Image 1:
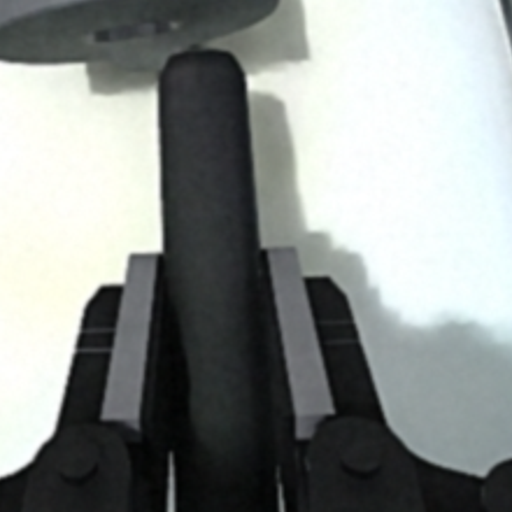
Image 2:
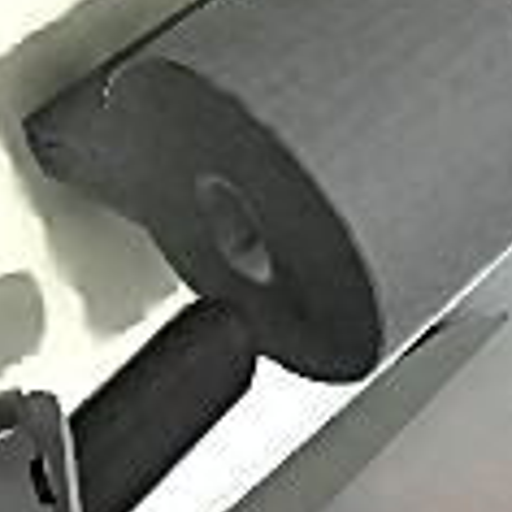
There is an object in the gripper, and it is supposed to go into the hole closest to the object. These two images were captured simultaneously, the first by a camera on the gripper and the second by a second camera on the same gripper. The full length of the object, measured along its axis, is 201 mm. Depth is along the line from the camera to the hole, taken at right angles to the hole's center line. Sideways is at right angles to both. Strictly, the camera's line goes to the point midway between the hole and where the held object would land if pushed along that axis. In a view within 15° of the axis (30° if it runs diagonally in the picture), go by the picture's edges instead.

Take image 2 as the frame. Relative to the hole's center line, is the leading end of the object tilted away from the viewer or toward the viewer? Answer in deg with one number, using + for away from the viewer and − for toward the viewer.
16

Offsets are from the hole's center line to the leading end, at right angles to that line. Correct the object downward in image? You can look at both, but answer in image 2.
No

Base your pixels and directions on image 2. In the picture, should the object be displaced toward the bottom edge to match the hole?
No
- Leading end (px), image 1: (199, 55)
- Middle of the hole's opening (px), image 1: (130, 32)
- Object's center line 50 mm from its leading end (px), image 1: (216, 328)
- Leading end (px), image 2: (237, 327)
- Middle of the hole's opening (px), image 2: (234, 229)
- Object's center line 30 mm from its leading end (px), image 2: (118, 445)
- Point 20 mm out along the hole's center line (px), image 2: (137, 306)
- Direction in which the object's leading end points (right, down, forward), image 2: [0.60, -0.43, 0.67]
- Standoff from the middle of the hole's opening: 7 mm
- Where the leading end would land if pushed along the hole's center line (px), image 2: (271, 299)
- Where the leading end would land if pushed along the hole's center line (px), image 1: (193, 19)

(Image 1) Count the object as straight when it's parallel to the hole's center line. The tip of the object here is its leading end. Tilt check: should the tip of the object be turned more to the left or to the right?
left

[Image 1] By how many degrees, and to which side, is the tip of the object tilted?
6° to the right
